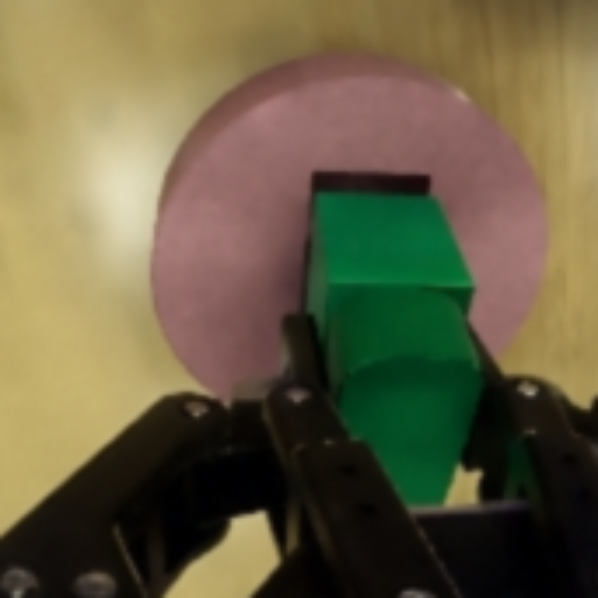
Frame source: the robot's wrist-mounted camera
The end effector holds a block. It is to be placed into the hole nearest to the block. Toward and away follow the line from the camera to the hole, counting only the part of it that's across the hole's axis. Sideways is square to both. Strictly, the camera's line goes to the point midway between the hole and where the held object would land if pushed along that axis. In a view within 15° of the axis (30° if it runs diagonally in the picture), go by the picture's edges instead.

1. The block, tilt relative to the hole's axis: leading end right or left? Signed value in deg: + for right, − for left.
6
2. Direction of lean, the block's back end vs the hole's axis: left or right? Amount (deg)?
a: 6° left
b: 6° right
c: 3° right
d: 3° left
a
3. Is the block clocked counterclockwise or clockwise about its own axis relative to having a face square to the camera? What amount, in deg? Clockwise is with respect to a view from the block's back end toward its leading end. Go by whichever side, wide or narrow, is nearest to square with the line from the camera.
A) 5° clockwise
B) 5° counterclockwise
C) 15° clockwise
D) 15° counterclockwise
C
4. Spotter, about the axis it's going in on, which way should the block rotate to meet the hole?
Clockwise
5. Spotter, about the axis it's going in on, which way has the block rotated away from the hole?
Counterclockwise
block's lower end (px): (364, 296)
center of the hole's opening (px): (359, 279)
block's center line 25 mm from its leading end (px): (376, 358)
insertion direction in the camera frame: [-0.11, -0.53, 0.84]
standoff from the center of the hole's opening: 5.8 mm
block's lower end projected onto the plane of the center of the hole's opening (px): (360, 285)
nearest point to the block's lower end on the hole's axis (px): (363, 290)
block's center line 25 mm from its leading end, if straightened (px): (385, 351)
